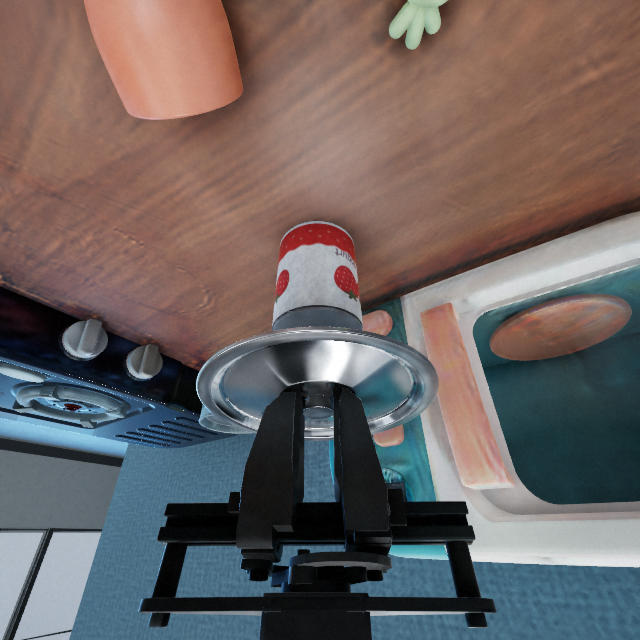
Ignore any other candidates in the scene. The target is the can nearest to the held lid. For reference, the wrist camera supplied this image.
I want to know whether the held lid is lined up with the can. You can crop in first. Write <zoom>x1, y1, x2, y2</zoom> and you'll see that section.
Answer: <zoom>170, 190, 490, 510</zoom>
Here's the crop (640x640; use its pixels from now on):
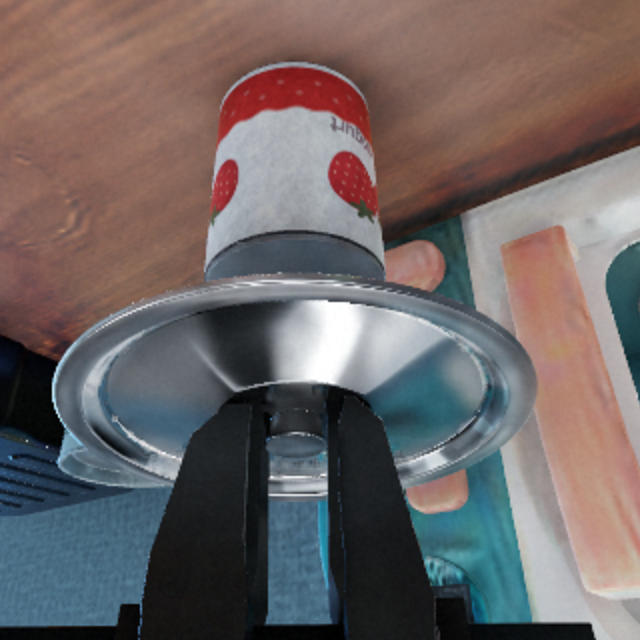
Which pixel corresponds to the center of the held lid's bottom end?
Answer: (296, 404)
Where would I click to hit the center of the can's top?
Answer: (295, 292)
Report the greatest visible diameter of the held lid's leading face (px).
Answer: 403 px
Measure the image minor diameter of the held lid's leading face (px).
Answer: 190 px
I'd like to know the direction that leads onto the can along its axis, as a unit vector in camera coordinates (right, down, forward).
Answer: [-0.01, -0.83, 0.55]
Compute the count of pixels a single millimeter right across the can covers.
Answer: 4.1
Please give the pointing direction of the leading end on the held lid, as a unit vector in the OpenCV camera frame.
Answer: [-0.01, -0.77, 0.63]
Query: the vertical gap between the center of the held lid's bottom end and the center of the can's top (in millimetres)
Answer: 31 mm
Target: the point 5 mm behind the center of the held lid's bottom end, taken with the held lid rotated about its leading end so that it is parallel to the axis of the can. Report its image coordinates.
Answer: (296, 427)
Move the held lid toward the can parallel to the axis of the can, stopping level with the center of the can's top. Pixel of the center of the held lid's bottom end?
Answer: (295, 283)
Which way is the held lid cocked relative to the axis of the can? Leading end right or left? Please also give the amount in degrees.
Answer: 0°
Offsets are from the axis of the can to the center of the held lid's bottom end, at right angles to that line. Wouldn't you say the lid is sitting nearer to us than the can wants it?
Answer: Yes
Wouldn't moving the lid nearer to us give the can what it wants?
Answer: No
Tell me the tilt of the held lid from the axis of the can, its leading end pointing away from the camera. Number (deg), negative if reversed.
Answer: 6
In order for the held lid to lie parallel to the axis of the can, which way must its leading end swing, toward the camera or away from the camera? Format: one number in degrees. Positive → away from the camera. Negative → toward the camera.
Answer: -6
